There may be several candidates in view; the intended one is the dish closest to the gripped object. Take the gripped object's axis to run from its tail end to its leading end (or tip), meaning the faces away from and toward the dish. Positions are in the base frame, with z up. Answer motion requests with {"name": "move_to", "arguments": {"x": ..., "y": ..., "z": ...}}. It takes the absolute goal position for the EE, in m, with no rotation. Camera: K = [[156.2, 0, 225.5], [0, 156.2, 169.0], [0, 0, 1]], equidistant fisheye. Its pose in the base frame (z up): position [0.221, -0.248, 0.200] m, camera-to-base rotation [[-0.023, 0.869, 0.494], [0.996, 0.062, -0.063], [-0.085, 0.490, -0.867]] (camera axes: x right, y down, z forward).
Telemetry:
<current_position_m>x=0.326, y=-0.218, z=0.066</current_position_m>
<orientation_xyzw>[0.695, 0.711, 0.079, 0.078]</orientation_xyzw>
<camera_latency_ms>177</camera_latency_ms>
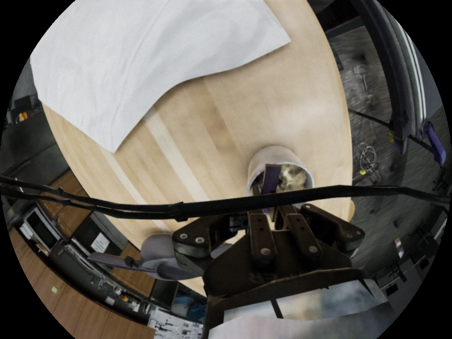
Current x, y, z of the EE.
x=0.326, y=-0.218, z=0.066
